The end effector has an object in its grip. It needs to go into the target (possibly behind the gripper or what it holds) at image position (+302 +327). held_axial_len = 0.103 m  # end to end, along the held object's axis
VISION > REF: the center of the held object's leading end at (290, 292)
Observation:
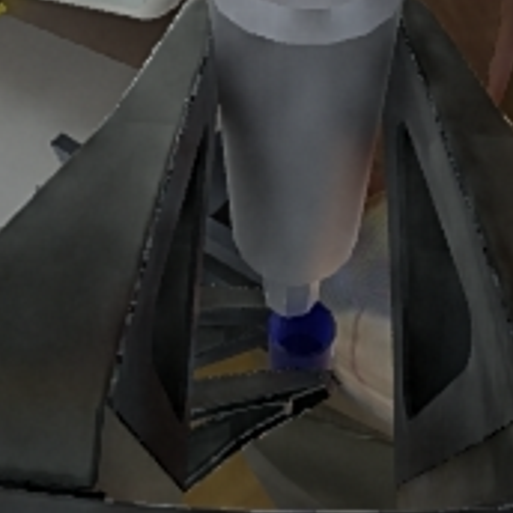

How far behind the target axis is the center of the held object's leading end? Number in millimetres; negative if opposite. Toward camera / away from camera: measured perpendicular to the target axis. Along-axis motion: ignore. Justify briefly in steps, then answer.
Leading end at (290, 292), target at (302, 327)
Gap along the axis ≈ 11.2 mm
Pushed straight in, it lands at (289, 312)
Its miss has a component of 14.1 px away from the viewer
Scale that way ≈ 3.41 px/mm
Offset = 14.1 / 3.41 = 4.1 mm
Answer: +4.1
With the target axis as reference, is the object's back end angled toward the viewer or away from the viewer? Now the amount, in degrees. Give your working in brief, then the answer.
Leading end at (290, 292)
50 mm back along its center line: (295, 182)
If it were straight, that would be at (296, 165)
The difference has a component of 16.8 px toward the viewer
At about 4.15 px/mm, that's 16.8 / 4.15 = 4.0 mm
Its back end leans asin(4.0 / 50) = 5° that way, so its leading end points away from the viewer
Answer: 5 degrees toward
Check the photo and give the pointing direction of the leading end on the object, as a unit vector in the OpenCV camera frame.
[-0.03, 0.53, 0.85]
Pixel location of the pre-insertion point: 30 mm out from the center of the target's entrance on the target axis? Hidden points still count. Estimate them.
(306, 269)
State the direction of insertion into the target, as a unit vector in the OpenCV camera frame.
[-0.03, 0.60, 0.80]
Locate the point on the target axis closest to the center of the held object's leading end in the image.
(303, 307)
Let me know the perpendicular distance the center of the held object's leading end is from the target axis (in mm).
5.4
